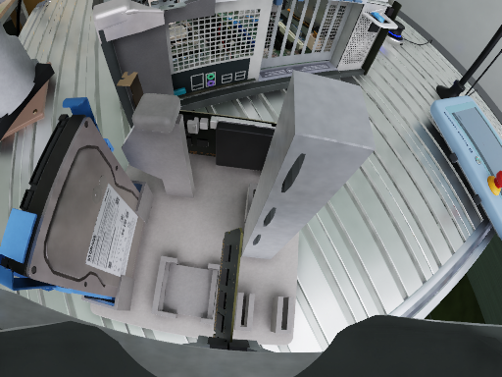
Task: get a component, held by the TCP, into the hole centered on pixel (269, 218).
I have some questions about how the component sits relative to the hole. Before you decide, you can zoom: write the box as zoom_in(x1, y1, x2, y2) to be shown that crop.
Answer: zoom_in(120, 140, 330, 350)
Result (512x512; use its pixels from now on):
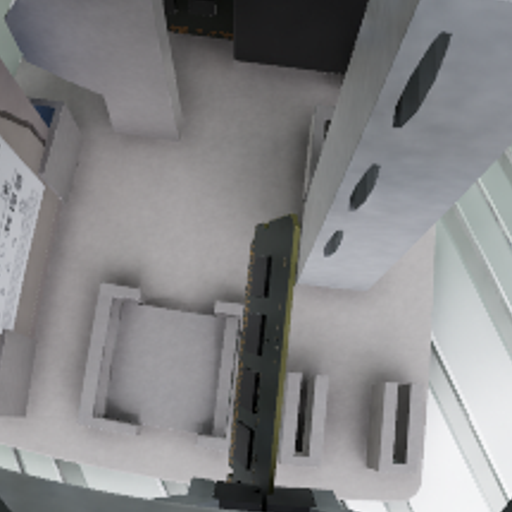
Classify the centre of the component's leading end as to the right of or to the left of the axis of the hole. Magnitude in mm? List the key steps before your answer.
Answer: Leading end at [275, 219], hole at [363, 190]
Gap along the axis ≈ 11.3 mm
Pushed straight in, it lands at [280, 173]
Its miss has a component of 83.4 px to the left
Scale that way ≈ 4.21 px/mm
Offset = 83.4 / 4.21 = 19.8 mm
So: 19.8 mm left
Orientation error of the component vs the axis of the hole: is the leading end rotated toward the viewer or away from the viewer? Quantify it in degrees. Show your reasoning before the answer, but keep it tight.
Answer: If it were straight, the component would be seen about 73° from end-on
It's seen about 82° from end-on
Its tail end leans 82 - 73 = 9° away from the viewer, so its leading end points toward the viewer
So: 9 degrees toward
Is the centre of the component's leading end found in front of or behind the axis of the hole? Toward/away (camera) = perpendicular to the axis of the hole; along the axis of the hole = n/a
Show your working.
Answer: Leading end at [275, 219], hole at [363, 190]
Gap along the axis ≈ 11.3 mm
Pushed straight in, it lands at [280, 173]
Its miss has a component of 8.8 px toward the viewer
Scale that way ≈ 1.52 px/mm
Offset = 8.8 / 1.52 = 5.8 mm
So: In front
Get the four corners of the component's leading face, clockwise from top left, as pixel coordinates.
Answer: [255, 224], [293, 212], [299, 213], [260, 225]
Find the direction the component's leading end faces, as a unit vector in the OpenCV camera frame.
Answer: [0.10, -0.95, 0.30]
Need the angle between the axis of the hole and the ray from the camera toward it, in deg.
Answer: 69
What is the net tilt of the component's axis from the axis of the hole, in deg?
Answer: 9
